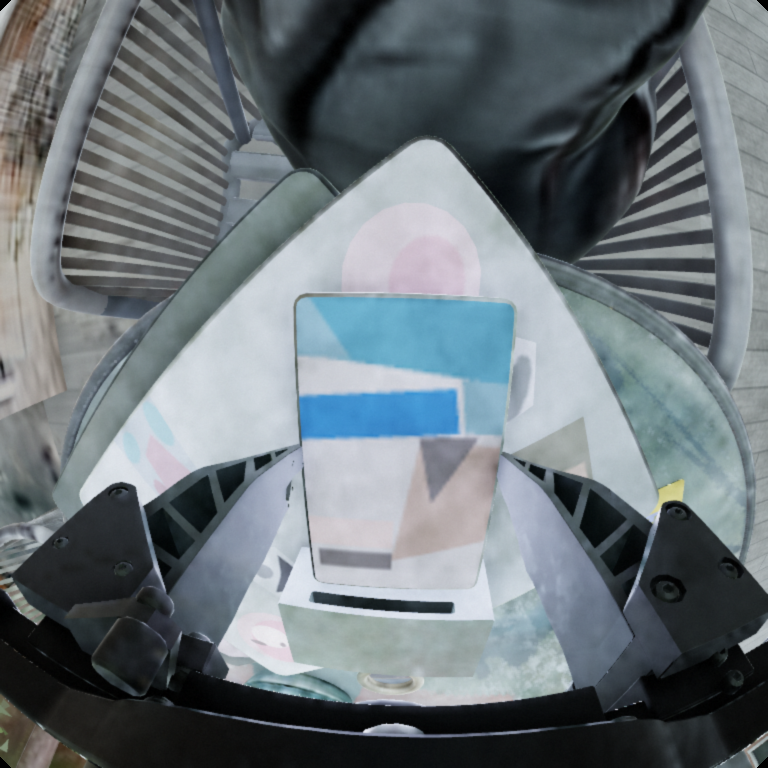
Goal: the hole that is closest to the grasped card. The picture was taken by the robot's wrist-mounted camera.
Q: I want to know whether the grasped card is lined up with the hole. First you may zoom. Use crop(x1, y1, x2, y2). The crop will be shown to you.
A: crop(200, 220, 660, 680)
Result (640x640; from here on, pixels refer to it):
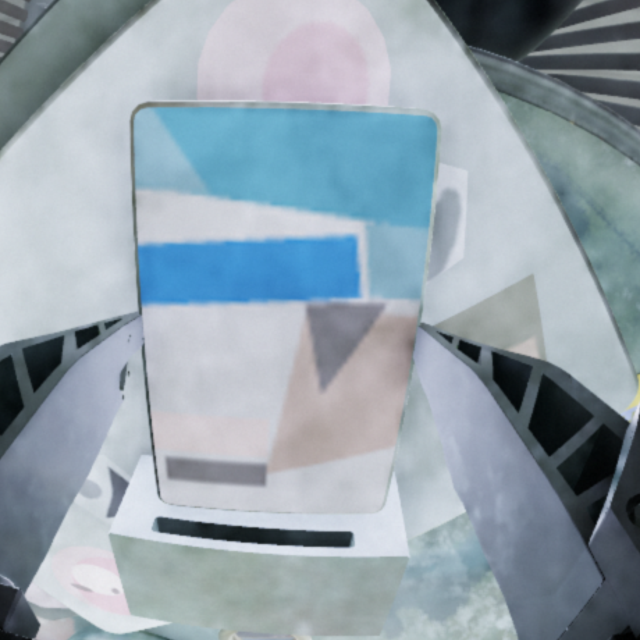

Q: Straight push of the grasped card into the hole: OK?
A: Not yet. Shift the grasped card 5 mm to the left and 6 mm further from the camera. Then push it straight in.

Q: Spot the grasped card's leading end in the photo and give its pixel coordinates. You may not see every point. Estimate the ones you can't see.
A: x=271, y=506

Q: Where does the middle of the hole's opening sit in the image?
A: x=252, y=535

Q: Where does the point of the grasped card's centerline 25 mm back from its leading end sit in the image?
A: x=274, y=441

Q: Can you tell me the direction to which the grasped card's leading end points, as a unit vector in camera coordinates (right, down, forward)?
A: [-0.02, 0.96, 0.27]

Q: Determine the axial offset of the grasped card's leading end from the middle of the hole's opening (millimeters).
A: 21

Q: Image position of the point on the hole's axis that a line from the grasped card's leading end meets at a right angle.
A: x=253, y=491

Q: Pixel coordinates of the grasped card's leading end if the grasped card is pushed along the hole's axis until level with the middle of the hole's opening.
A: x=268, y=550

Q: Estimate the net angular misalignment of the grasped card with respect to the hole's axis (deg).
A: 1
